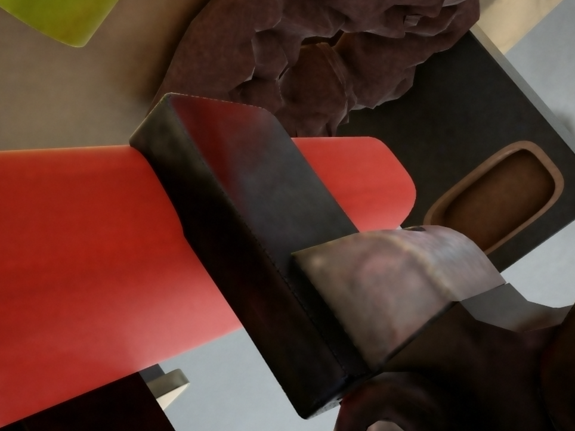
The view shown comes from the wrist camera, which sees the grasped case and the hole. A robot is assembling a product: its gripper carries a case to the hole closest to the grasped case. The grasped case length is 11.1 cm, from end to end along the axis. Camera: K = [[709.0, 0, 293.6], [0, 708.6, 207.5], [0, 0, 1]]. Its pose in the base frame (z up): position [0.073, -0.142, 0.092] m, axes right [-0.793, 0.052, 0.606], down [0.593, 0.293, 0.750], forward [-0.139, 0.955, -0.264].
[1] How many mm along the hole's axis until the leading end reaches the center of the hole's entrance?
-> Hard to tell from nearly end-on: probably 96 to 122 mm. A look from the side would help.

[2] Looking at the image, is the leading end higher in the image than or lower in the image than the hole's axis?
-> higher

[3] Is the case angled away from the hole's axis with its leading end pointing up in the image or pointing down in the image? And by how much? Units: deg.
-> up, 1°
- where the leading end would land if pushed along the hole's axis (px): (466, 192)

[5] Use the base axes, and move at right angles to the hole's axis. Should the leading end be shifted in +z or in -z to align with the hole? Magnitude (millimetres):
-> +z, 8.5 mm

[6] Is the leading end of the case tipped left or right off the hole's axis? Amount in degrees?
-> right, 1°

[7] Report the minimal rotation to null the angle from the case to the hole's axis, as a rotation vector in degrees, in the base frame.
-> [0, 0, -1]
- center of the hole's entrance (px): (490, 205)
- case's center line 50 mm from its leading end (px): (173, 262)
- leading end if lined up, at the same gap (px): (363, 246)
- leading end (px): (327, 223)
